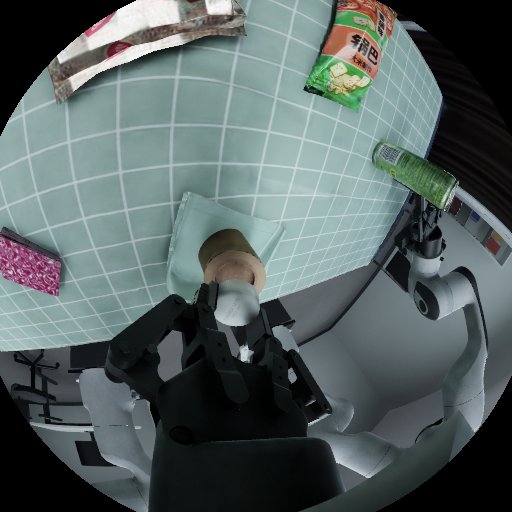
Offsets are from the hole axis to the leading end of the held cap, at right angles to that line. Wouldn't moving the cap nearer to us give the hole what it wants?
No
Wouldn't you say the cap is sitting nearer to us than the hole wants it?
Yes
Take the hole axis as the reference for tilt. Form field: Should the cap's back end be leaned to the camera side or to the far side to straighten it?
The back end should be leaned 6° to the camera side.
